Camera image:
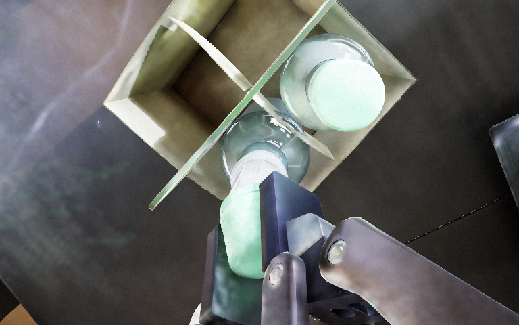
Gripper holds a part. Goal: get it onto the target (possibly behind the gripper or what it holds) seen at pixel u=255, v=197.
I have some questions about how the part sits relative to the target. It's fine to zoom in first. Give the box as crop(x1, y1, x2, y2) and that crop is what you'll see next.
crop(190, 140, 320, 270)
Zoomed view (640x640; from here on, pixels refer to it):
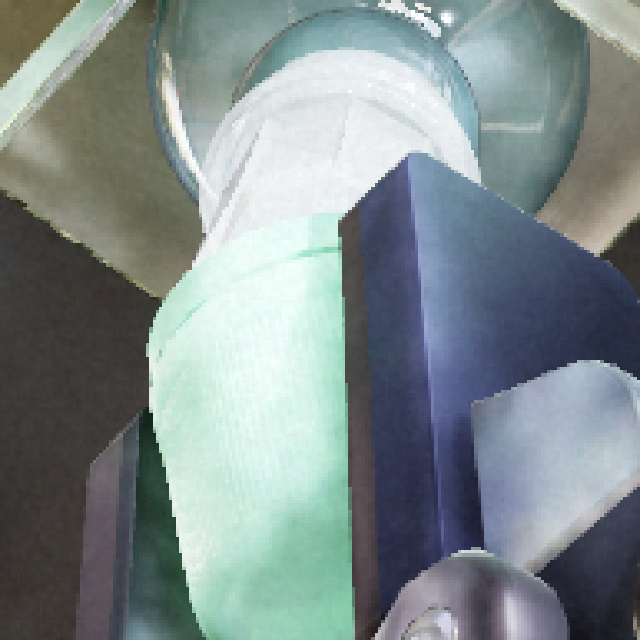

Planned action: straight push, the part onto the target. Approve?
No. Swing the part's rear end 21.1° left and 25.3° towards the camera, pivoting on its leading end. Then guide it straight on.

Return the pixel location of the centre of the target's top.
(322, 283)

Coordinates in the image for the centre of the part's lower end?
(313, 327)

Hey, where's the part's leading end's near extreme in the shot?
(366, 209)

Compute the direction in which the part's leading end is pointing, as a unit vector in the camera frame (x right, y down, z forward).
[-0.21, -0.67, 0.71]

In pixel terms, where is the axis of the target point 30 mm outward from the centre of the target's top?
(285, 451)

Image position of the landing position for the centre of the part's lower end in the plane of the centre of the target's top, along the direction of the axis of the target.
(321, 287)
